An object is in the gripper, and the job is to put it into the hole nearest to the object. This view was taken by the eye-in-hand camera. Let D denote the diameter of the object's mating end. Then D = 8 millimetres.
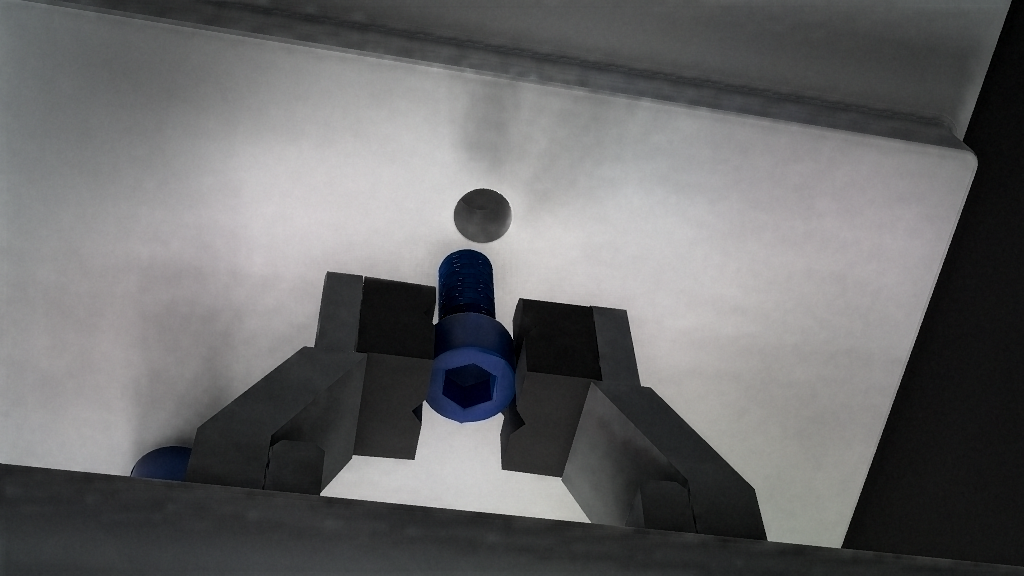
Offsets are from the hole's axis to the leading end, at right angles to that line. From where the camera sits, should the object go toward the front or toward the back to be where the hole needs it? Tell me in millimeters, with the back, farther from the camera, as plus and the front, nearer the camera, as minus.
-4.0 mm
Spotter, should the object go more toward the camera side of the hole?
Yes
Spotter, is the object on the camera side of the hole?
No
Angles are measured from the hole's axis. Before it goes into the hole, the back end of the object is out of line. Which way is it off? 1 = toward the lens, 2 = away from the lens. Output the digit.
2
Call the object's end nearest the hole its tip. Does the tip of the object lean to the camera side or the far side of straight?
It leans to the camera side, by 8°.
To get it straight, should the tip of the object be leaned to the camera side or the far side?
Lean it 8° to the far side.
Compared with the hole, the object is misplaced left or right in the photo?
Left
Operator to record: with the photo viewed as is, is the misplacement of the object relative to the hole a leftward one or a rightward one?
Leftward
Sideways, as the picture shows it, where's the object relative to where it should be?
Too far left
